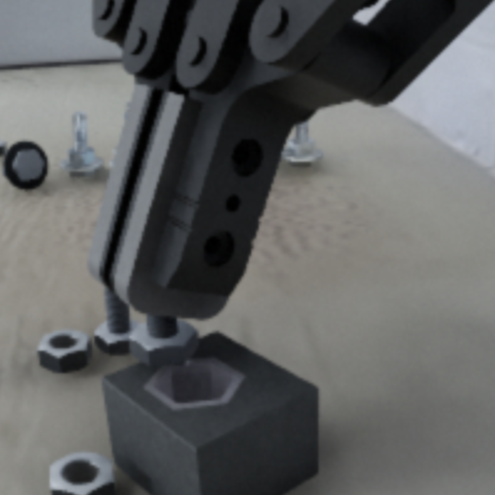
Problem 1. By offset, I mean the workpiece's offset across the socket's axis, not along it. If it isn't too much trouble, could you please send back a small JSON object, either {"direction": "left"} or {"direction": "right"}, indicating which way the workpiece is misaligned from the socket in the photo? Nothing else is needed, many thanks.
{"direction": "left"}
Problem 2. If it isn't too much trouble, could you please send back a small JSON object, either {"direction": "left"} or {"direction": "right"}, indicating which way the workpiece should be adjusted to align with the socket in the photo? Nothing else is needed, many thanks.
{"direction": "right"}
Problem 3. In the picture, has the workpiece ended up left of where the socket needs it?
Yes
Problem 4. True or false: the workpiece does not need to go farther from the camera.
True
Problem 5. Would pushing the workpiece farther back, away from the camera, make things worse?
Yes
